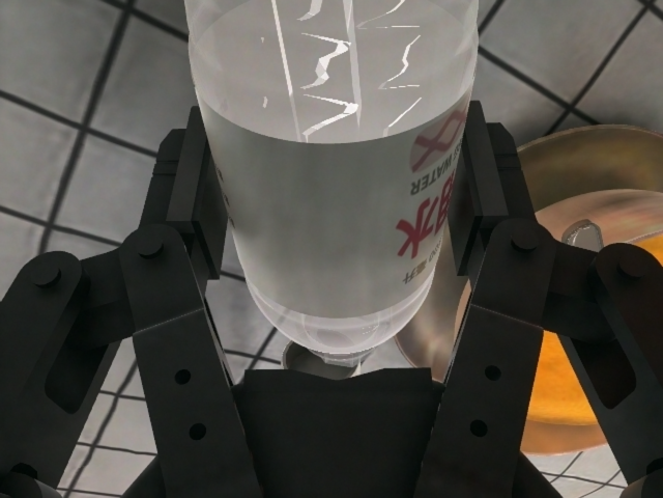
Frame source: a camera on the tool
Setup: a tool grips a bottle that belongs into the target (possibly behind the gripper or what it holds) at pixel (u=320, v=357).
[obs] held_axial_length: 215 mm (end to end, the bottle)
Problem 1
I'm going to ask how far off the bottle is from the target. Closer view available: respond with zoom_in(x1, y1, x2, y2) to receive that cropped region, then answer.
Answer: zoom_in(190, 110, 540, 460)
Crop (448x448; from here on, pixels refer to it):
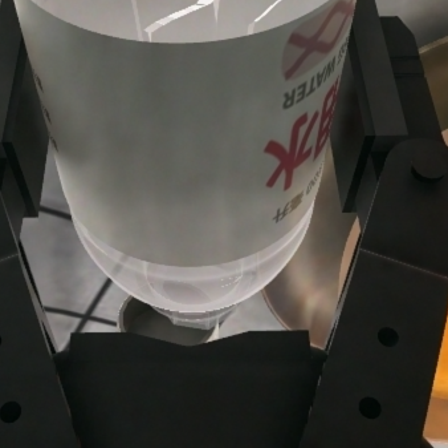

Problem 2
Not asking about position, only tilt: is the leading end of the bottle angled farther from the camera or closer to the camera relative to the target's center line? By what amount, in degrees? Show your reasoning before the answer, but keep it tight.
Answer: If it were straight, the bottle would be seen about 43° from end-on
It's seen about 30° from end-on
Its back end leans 43 - 30 = 13° closer to the camera, so its leading end points farther from the camera
Answer: Farther, 13°

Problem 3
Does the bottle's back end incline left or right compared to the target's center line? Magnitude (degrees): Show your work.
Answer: Leading end at (198, 290)
50 mm back along its center line: (195, 177)
If it were straight, that would be at (197, 144)
The difference has a component of 3.1 px left
At about 4.36 px/mm, that's 3.1 / 4.36 = 0.7 mm
Its back end leans asin(0.7 / 50) = 1° that way, so its leading end points right
Answer: Left, 1°

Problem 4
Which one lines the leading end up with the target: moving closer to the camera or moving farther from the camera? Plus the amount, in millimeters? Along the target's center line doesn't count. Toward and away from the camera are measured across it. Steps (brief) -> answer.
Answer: Leading end at (198, 290), target at (167, 316)
Gap along the axis ≈ 11.1 mm
Pushed straight in, it lands at (198, 317)
Its miss has a component of 1.3 px closer to the camera
Scale that way ≈ 2.69 px/mm
Offset = 1.3 / 2.69 = 0.5 mm
Answer: Farther, 0.5 mm

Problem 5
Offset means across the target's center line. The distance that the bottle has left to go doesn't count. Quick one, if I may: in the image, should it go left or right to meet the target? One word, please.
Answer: left

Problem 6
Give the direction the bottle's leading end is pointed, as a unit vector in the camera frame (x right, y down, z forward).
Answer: [0.03, 0.63, 0.78]

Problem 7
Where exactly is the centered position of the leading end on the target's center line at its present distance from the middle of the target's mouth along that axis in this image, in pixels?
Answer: (166, 290)
